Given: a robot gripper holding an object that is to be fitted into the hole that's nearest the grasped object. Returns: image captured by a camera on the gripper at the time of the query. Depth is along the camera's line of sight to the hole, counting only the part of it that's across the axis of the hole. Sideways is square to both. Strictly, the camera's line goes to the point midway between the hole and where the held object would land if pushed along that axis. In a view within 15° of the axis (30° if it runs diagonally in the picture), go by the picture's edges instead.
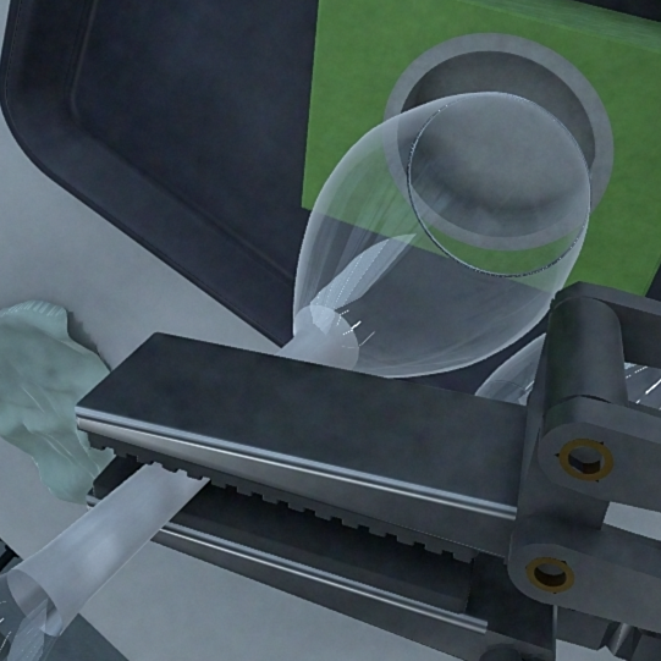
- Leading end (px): (494, 187)
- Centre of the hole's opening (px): (491, 150)
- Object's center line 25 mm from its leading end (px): (468, 210)
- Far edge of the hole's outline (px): (453, 224)
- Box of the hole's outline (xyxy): [397, 50, 595, 237]
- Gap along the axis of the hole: 20.8 mm
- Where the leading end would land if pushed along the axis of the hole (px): (505, 164)
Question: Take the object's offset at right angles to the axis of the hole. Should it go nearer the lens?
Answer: Yes
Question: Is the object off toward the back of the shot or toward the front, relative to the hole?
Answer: Toward the back
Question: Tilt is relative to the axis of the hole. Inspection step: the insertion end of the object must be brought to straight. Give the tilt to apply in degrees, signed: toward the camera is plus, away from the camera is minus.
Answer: 4°
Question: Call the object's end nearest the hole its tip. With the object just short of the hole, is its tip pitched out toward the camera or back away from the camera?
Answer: Back away from the camera
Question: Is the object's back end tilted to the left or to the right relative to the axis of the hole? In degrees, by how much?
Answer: 10° left
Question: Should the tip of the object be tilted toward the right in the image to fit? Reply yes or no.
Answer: no
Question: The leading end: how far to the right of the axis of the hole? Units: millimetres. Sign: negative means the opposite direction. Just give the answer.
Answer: 7.5
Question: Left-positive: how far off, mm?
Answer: -7.5 mm
